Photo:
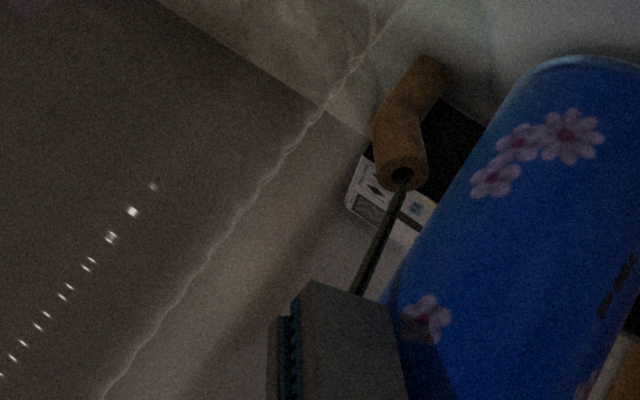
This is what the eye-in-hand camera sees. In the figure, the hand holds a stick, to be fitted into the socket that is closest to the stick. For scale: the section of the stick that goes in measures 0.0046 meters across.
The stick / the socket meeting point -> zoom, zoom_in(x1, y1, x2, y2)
zoom_in(340, 150, 480, 290)
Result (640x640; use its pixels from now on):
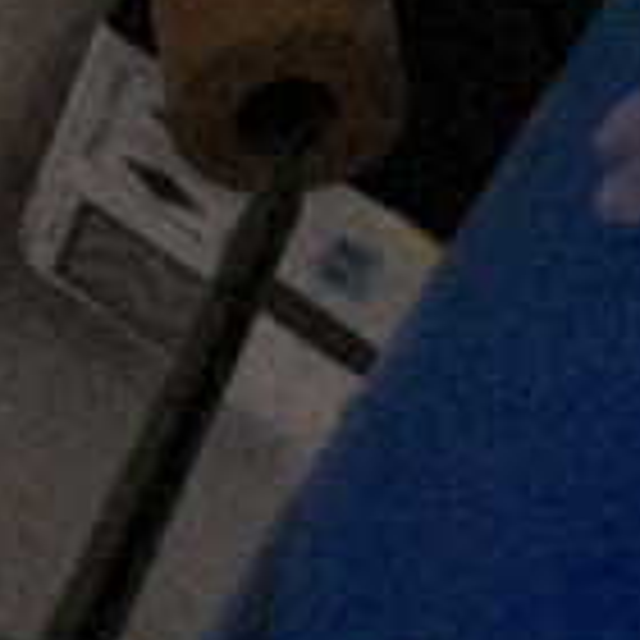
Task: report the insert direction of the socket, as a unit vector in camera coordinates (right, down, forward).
[-0.02, -0.74, 0.67]
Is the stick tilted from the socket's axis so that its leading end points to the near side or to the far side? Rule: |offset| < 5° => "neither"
far side
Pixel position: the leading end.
(309, 128)
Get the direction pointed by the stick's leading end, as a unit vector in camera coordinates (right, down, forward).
[0.32, -0.45, 0.84]
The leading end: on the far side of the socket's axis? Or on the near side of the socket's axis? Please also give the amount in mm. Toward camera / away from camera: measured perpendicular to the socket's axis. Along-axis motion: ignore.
near side, 6 mm
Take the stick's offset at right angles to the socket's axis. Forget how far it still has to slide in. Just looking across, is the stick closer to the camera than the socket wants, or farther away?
closer
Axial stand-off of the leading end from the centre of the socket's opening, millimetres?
7 mm
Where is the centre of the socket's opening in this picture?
(287, 115)
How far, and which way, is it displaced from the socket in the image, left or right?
2 mm right
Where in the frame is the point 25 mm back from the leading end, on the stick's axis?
(250, 259)
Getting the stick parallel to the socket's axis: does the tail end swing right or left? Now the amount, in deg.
right, 15°
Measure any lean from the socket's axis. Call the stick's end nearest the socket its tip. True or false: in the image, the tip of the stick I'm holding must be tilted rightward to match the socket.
False
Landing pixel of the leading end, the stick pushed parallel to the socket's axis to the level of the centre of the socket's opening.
(299, 69)
